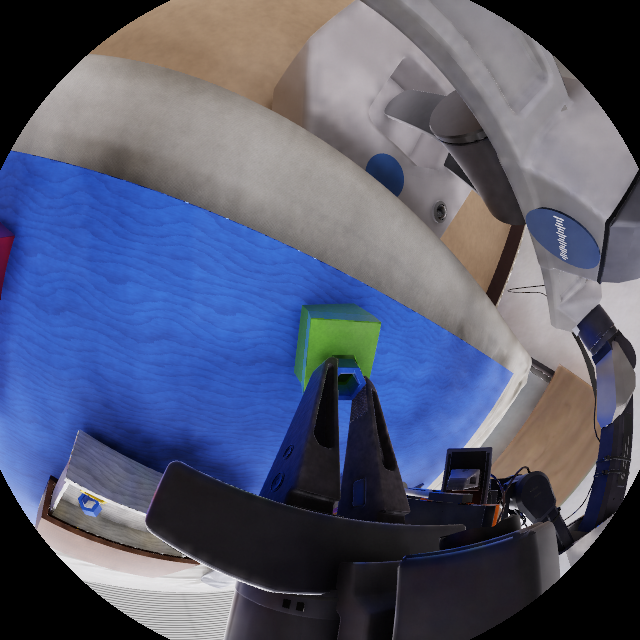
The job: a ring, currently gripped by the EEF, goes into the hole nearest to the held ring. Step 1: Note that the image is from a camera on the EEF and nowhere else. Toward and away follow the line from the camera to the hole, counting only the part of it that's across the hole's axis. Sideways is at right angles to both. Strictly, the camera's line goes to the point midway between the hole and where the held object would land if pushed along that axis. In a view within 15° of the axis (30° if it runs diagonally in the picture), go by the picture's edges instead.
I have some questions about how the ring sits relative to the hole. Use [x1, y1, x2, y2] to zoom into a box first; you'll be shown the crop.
[300, 310, 400, 410]
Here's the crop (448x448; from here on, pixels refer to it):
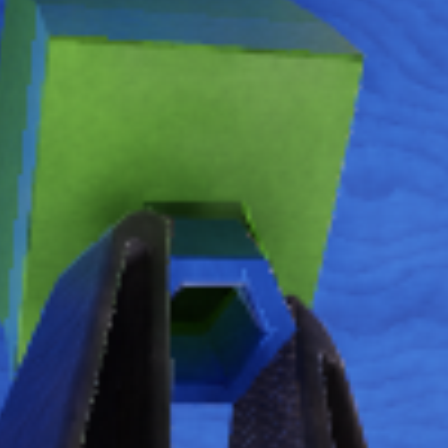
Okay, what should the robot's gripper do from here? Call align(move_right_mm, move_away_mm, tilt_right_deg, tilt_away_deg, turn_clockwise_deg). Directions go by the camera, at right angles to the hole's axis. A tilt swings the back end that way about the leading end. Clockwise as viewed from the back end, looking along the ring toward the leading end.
align(0.7, -0.1, -2, 3, 0)
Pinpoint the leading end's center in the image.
[183, 289]
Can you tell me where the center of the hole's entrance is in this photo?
[184, 278]
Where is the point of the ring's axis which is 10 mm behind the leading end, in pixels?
[202, 326]
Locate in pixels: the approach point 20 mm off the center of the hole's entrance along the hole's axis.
[222, 366]
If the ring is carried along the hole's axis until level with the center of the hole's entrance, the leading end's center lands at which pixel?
[180, 281]
